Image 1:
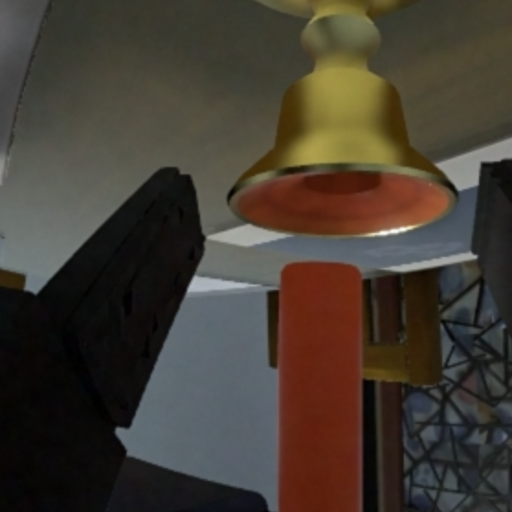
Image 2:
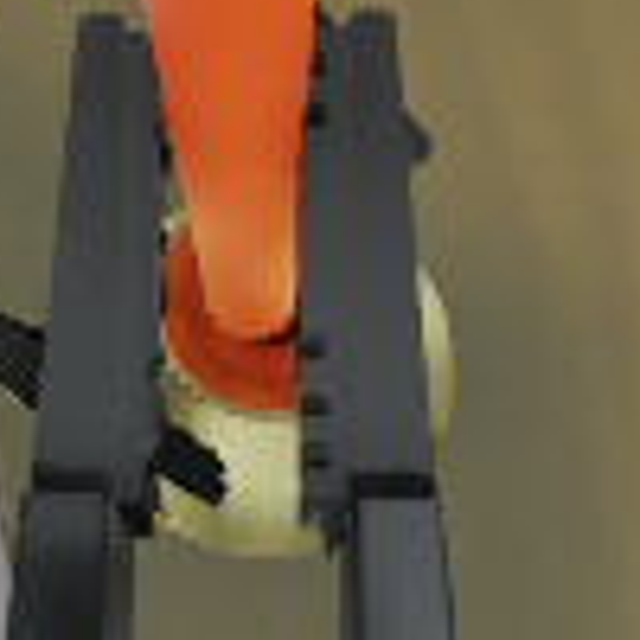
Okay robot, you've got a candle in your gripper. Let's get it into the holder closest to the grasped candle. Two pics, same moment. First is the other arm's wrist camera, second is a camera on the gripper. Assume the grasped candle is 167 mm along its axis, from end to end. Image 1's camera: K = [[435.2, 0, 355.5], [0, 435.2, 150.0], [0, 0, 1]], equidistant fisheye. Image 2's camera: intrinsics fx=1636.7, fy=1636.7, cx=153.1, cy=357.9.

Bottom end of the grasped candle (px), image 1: (321, 267)
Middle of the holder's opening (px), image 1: (343, 212)
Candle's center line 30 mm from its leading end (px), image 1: (319, 473)
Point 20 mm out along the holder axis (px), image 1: (345, 345)
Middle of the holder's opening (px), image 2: (273, 295)
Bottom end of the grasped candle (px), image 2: (251, 296)
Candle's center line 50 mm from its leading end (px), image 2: (244, 211)
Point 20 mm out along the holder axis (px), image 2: (276, 264)
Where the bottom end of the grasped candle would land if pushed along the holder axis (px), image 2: (250, 309)
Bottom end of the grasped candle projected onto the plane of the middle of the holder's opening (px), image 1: (321, 209)
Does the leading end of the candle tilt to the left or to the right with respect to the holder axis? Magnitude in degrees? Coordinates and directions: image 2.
Right, 1.1°
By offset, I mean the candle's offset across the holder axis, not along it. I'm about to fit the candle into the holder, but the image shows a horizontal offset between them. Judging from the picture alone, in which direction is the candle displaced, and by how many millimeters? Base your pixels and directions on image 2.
Left, 3.1 mm.
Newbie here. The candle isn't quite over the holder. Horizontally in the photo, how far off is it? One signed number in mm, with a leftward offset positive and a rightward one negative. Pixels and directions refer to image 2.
+3.1 mm
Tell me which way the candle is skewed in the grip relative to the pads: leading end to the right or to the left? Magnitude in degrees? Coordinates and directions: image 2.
0.0°
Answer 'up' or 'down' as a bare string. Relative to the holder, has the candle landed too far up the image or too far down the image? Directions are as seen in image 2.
down
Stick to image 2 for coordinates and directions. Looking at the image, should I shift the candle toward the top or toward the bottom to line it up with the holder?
Shift it toward the top of the image.
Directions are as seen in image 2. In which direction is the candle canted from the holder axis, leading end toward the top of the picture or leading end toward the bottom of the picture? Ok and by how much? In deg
Up, 1.1°
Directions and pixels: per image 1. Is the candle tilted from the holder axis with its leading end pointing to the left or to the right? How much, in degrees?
Right, 1.5°
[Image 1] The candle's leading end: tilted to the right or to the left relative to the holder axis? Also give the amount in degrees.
Right, 1.5°
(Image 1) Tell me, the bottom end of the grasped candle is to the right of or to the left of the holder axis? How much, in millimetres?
Left, 3.3 mm
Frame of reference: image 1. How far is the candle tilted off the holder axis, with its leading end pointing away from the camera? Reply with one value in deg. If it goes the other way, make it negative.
+0.3
